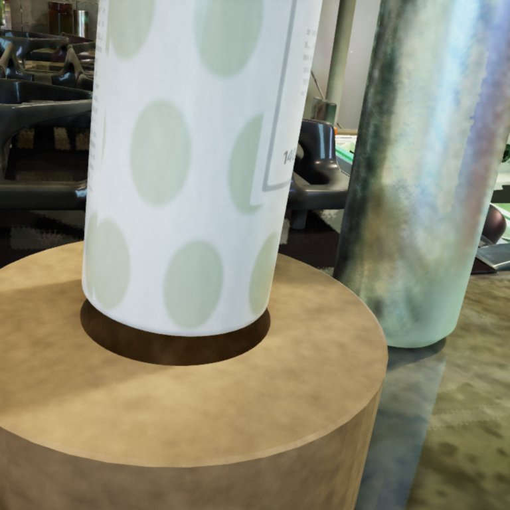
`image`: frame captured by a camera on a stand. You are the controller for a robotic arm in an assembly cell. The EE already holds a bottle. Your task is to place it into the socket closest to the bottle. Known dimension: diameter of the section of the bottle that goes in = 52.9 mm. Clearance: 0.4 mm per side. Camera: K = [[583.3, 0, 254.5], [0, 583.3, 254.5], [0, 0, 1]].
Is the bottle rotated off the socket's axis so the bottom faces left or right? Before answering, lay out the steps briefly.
Bottom at (176, 293)
50 mm back along its center line: (197, 119)
If it were straight, that would be at (186, 119)
The difference has a component of 11.3 px right
At about 3.94 px/mm, that's 11.3 / 3.94 = 2.9 mm
Its tail end leans asin(2.9 / 50) = 3° that way, so its bottom points left
Answer: left
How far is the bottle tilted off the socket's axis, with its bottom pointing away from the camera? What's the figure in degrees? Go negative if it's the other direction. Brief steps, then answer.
Bottom at (176, 293)
50 mm back along its center line: (197, 119)
If it were straight, that would be at (186, 119)
The difference has a component of 1.1 px away from the camera
At about 0.76 px/mm, that's 1.1 / 0.76 = 1.4 mm
Its tail end leans asin(1.4 / 50) = 2° that way, so its bottom points towards the camera
Answer: -2
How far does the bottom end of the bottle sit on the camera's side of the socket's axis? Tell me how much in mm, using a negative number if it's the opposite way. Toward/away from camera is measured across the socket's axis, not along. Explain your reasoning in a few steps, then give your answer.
Bottom at (176, 293), socket at (177, 311)
Gap along the axis ≈ 4.1 mm
Pushed straight in, it lands at (176, 306)
Its miss has a component of 5.3 px away from the camera
Scale that way ≈ 1.7 px/mm
Offset = 5.3 / 1.7 = 3.1 mm
Answer: -3.1
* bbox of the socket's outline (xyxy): [80, 271, 270, 365]
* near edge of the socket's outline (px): (174, 365)
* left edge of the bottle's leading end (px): (84, 284)
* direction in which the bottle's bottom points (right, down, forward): [-0.16, 0.92, 0.36]
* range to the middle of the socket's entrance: 16.9 cm
